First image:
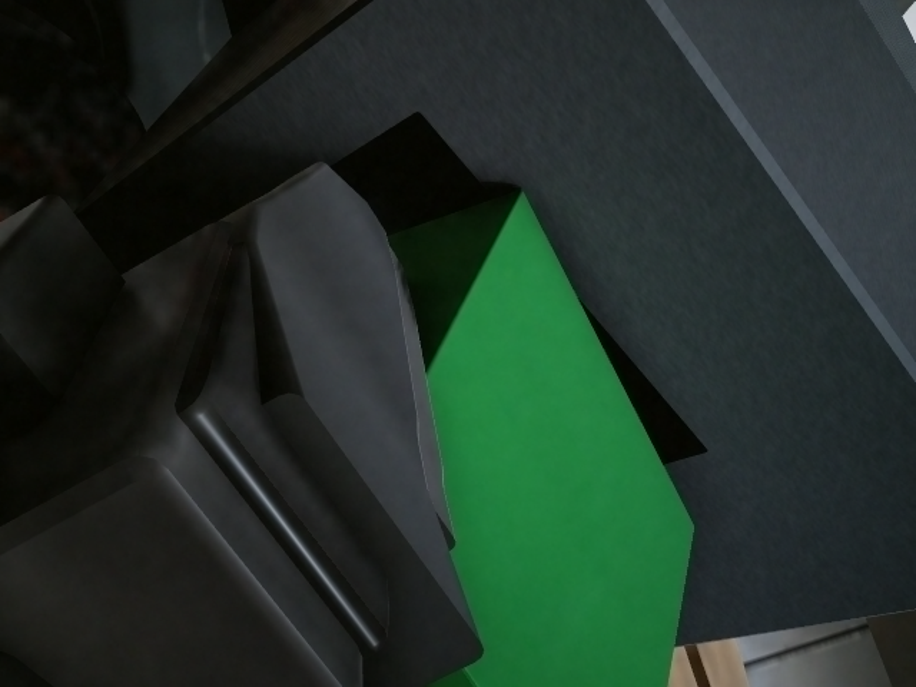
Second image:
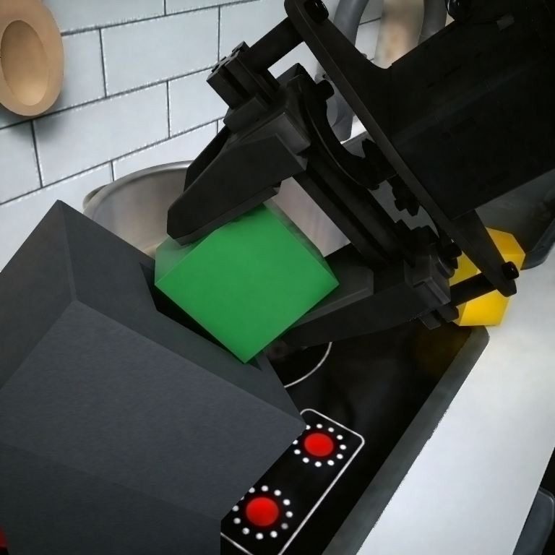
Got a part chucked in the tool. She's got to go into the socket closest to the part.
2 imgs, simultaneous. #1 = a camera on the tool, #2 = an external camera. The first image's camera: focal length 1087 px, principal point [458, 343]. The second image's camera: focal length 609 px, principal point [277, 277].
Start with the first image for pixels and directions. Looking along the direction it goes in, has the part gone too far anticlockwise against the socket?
No

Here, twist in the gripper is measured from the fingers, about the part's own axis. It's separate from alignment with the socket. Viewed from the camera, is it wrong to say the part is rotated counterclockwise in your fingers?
Yes

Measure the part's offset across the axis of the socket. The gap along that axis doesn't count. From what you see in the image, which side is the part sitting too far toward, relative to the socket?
The right

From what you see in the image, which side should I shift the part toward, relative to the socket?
The left

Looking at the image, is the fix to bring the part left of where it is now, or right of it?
The fix is to bring it left.

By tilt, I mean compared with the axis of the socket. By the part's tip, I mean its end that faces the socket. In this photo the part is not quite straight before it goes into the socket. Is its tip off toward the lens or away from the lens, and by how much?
Away from the lens, 8°

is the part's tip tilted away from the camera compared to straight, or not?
yes

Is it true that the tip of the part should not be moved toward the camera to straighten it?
No
